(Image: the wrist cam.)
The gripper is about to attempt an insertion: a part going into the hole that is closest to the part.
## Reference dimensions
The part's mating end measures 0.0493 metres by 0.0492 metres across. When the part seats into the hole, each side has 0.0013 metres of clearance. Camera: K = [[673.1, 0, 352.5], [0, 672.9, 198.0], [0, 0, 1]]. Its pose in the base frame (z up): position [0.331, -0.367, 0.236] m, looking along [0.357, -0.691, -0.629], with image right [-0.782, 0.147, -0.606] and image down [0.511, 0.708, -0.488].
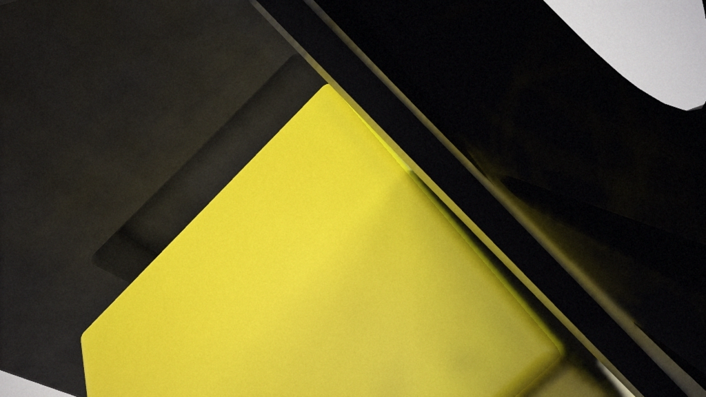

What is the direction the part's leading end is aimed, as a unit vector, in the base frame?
[0.29, -0.96, 0.02]

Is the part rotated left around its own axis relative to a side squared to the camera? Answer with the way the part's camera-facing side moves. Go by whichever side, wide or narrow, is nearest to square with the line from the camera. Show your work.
Across its leading end, its midline runs from (204, 386) to (427, 172)
Square to the camera, that would run from (169, 361) to (448, 208)
So it's rolled about 21° left
Answer: Yes

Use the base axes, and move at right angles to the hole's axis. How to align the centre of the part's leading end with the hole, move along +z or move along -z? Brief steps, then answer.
Move right ≈ 0.0 mm, along [-0.88, -0.21, -0.43]
Move farther from the camera ≈ 8.4 mm, along [0.42, 0.10, -0.90]
z: 0.0 × -0.43 + 8.4 × -0.9 = -7.6 mm
Answer: -z

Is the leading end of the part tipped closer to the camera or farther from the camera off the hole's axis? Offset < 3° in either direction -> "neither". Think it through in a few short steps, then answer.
Leading end at (312, 283)
20 mm back along its center line: (363, 377)
If it were straight, that would be at (354, 382)
The difference has a component of 0.7 px closer to the camera
At about 4.46 px/mm, that's 0.7 / 4.46 = 0.2 mm
Its back end leans asin(0.2 / 20) = 1° that way, so its leading end points farther from the camera
Answer: neither

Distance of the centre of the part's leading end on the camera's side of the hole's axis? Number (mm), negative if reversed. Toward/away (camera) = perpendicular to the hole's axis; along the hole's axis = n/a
8.4

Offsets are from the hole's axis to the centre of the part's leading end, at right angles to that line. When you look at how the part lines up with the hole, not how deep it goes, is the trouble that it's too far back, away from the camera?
No

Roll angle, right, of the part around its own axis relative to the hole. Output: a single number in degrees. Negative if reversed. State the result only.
1

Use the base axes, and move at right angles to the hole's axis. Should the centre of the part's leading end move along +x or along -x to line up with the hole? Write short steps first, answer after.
Move right ≈ 0.0 mm, along [-0.88, -0.21, -0.43]
Move farther from the camera ≈ 8.4 mm, along [0.42, 0.10, -0.90]
x: 0.0 × -0.88 + 8.4 × 0.42 = 3.5 mm
Answer: +x
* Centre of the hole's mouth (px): (290, 230)
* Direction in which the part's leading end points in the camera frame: [-0.38, -0.54, 0.75]
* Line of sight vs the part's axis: 46°
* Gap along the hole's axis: 23.0 mm
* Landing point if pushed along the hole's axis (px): (277, 198)
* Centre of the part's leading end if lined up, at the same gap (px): (326, 316)
